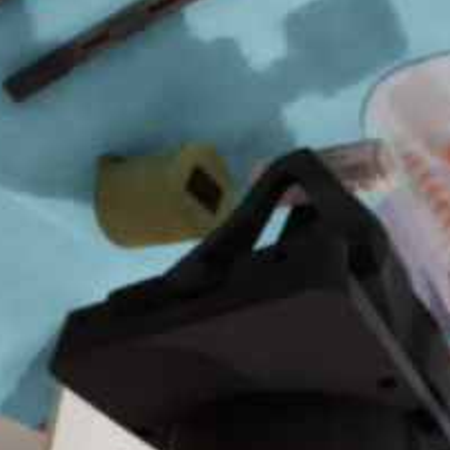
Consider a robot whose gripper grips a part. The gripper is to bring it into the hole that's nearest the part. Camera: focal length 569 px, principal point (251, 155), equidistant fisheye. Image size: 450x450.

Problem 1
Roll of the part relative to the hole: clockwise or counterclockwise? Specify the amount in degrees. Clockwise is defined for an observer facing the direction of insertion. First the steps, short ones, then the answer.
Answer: Across its leading end, its midline runs from (256, 197) to (262, 176)
Matched to the hole, that would run from (256, 197) to (262, 176)
So it's rolled about 0°
So: 0°
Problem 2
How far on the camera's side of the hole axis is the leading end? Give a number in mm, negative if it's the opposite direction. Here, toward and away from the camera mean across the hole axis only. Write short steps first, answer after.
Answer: Leading end at (259, 186), hole at (205, 189)
Gap along the axis ≈ 26.8 mm
Pushed straight in, it lands at (204, 197)
Its miss has a component of 2.0 px towards the camera
Scale that way ≈ 1.65 px/mm
Offset = 2.0 / 1.65 = 1.2 mm
So: +1.2
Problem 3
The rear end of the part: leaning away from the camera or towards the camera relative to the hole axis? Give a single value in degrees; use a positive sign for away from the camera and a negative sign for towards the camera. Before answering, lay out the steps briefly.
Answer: If it were straight, the part would be seen about 55° from end-on
It's seen about 56° from end-on
Its rear end leans 56 - 55 = 1° away from the camera, so its leading end points towards the camera
So: +1
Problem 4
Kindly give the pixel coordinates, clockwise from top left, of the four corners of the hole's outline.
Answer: (195, 161), (224, 191), (215, 217), (184, 188)
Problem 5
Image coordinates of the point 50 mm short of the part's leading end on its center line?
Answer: (386, 163)
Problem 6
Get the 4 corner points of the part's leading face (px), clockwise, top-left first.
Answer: (251, 163), (273, 189), (267, 209), (244, 184)
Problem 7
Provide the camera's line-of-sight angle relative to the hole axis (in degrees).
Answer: 49°
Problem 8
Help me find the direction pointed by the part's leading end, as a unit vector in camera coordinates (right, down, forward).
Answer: [-0.81, 0.17, 0.57]
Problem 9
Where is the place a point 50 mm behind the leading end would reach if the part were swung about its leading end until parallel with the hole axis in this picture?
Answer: (385, 161)
